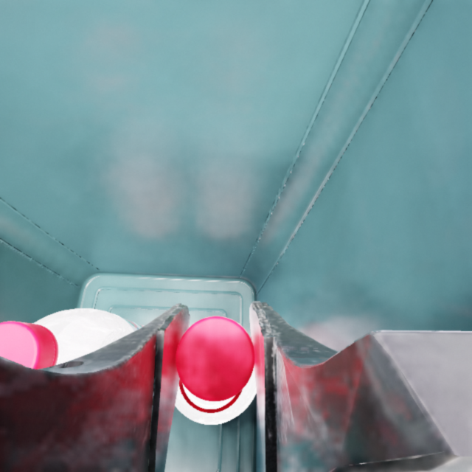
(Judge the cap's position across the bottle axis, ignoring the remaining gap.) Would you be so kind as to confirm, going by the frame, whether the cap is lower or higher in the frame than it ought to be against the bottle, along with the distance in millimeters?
Higher, 8.7 mm
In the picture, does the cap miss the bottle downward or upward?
It misses upward in the picture.
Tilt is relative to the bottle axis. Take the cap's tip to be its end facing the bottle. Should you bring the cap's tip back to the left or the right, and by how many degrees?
The left, 5°
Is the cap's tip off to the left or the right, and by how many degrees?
The right, 5°
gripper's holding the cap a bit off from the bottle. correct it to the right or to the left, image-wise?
to the left
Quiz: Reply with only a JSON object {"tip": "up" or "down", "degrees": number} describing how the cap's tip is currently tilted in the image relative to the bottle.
{"tip": "up", "degrees": 4}
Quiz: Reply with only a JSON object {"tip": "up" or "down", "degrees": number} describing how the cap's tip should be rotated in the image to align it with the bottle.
{"tip": "down", "degrees": 4}
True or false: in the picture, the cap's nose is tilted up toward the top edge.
True
